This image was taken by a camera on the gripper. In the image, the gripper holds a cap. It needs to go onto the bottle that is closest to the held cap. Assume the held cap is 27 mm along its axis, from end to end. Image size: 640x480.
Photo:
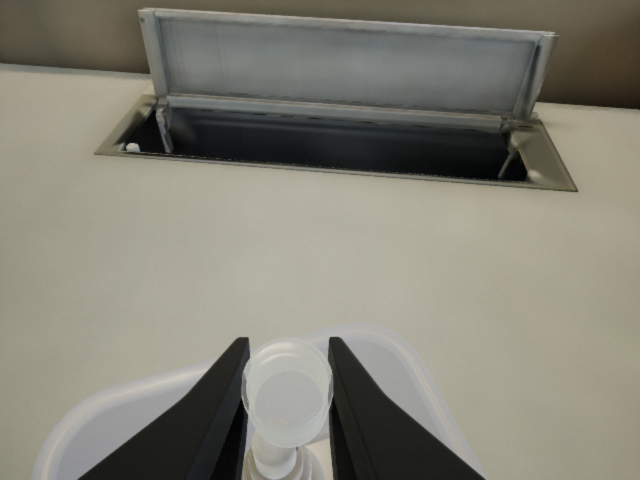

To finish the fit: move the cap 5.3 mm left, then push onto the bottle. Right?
No. Swing the cap's rear end 13° away from the camera, pivoting on its bottom. Then make that move, and push it straight on.
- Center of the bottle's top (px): (273, 440)
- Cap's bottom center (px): (289, 405)
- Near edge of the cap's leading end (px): (293, 447)
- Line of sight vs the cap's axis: 11°
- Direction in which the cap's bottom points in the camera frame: [-0.05, 0.53, 0.85]
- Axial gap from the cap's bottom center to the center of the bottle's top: 18.8 mm
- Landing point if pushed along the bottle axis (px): (290, 432)
